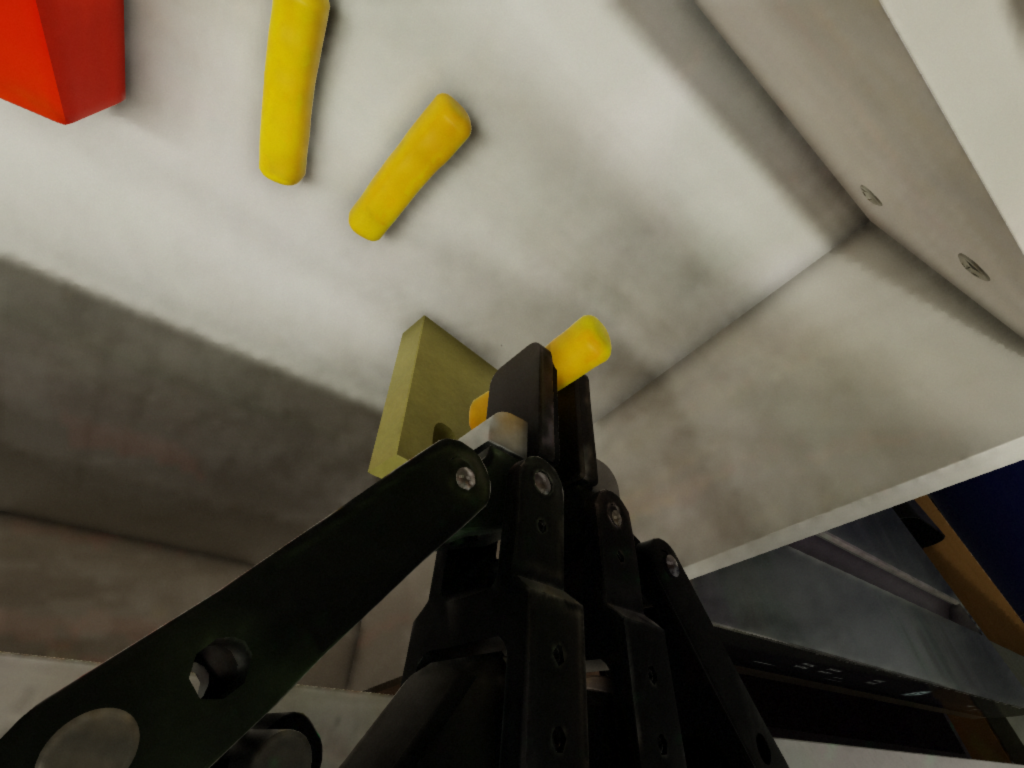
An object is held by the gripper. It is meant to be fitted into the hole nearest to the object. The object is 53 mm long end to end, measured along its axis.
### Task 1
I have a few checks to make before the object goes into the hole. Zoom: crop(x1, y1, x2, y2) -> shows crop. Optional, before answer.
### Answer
crop(410, 240, 700, 530)
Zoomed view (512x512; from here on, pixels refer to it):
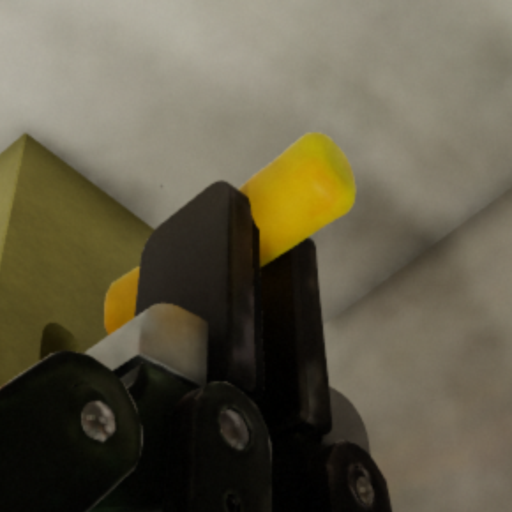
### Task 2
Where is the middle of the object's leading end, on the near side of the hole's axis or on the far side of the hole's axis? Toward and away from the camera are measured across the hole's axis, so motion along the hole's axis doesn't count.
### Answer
Near side
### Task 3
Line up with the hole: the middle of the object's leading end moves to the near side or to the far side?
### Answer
Far side
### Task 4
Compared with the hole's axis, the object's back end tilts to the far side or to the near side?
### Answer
Near side
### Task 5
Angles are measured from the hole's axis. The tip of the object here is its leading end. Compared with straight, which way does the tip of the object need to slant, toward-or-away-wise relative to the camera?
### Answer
Toward the camera
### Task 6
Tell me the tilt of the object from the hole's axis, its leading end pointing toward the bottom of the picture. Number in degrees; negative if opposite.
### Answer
3
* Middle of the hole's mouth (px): [61, 358]
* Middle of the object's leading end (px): [117, 323]
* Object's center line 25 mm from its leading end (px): [209, 257]
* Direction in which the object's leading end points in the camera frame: [-0.67, 0.50, 0.55]
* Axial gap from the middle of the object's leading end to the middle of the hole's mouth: 23.9 mm
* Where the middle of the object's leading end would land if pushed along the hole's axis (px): [34, 373]
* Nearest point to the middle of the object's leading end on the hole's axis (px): [141, 310]
